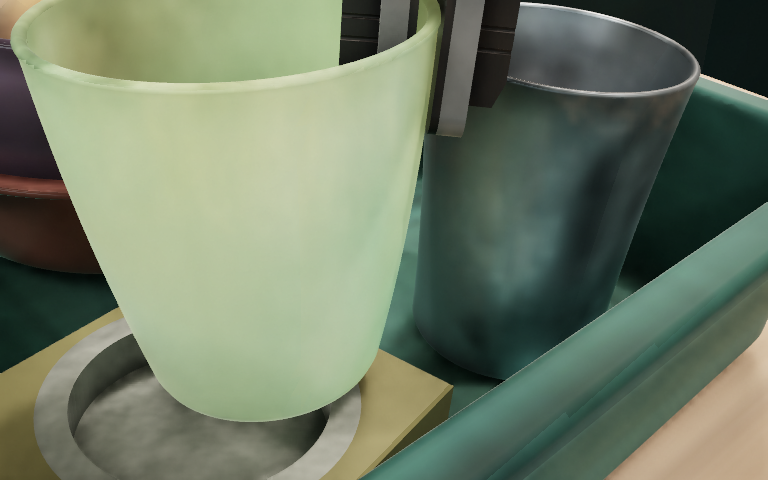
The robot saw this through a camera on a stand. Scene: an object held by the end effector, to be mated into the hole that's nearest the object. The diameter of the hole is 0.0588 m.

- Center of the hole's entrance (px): [203, 394]
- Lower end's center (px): [267, 348]
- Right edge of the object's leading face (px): [376, 337]
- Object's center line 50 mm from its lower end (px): [247, 161]
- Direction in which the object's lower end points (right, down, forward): [0.01, 0.85, 0.53]
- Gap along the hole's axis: 5 mm
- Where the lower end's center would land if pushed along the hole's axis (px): [267, 363]

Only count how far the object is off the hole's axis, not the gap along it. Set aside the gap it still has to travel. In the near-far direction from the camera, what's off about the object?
It's too far from the camera.

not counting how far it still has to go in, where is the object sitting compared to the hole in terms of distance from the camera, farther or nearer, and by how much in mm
farther, 11 mm

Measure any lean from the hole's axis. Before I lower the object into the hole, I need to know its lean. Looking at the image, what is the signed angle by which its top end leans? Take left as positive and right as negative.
6°

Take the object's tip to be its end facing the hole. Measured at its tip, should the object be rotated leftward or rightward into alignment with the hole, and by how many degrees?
Leftward, 6°

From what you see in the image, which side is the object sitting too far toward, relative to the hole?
The right

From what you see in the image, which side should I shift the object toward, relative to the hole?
The left
